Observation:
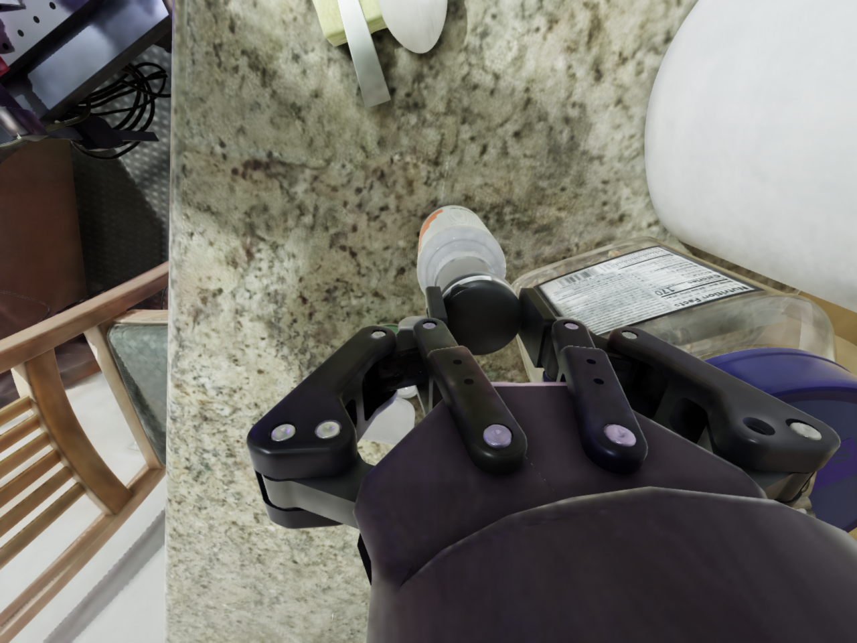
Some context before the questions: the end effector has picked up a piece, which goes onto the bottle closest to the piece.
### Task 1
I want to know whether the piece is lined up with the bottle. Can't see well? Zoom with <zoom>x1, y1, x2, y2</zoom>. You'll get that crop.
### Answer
<zoom>410, 230, 560, 380</zoom>
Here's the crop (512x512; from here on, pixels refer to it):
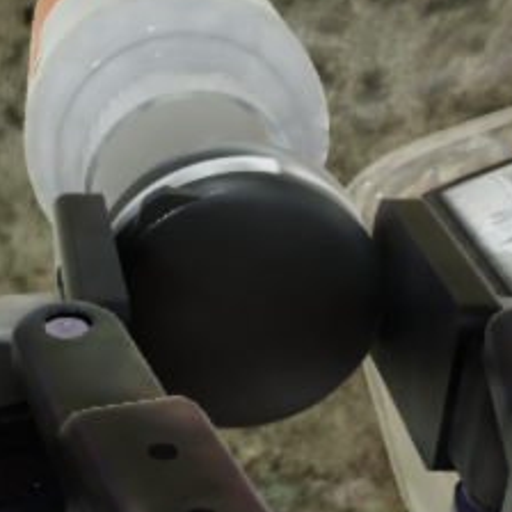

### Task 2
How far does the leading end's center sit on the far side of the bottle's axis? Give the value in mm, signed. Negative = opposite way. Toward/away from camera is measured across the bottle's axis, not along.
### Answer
10.3

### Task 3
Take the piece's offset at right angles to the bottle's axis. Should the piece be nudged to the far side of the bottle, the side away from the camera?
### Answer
No

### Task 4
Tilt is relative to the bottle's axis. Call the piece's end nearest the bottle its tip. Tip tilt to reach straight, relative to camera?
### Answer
5° away from the camera.

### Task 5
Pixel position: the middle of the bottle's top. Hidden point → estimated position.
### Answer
(190, 195)

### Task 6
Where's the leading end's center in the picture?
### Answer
(227, 266)

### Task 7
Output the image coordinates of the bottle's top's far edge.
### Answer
(219, 288)

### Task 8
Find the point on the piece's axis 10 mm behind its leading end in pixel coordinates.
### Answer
(236, 301)

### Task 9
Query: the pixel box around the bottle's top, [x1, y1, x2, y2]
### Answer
[82, 89, 299, 292]

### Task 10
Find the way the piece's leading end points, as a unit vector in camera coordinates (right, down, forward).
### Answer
[-0.01, -0.52, 0.85]

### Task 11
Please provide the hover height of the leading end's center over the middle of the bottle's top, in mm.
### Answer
5.1 mm

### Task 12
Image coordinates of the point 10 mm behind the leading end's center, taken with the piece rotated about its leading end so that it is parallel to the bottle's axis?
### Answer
(236, 295)

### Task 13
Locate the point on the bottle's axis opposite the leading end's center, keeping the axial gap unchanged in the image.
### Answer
(194, 207)

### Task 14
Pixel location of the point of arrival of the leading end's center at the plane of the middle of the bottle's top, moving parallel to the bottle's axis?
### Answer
(222, 252)

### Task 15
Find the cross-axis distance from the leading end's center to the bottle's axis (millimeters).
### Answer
10.5 mm
